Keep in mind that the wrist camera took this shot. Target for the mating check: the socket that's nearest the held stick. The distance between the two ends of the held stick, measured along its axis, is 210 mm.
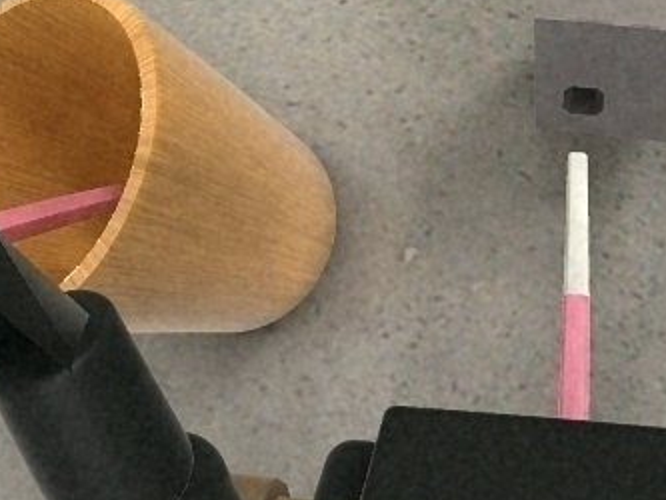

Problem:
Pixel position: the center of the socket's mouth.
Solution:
(583, 101)
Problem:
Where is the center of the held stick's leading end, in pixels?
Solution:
(577, 155)
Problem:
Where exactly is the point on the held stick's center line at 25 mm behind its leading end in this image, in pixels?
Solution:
(576, 241)
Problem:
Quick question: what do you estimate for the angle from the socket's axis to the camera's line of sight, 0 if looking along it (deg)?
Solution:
47
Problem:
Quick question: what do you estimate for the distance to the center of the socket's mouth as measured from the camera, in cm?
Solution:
20.2 cm
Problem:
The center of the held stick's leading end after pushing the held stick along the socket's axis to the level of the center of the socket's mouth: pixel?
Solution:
(583, 86)
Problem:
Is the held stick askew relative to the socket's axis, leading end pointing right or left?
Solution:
left
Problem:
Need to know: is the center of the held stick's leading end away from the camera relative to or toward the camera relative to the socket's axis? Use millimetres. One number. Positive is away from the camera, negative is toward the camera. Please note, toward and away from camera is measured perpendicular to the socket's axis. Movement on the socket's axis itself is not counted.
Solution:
-5.6
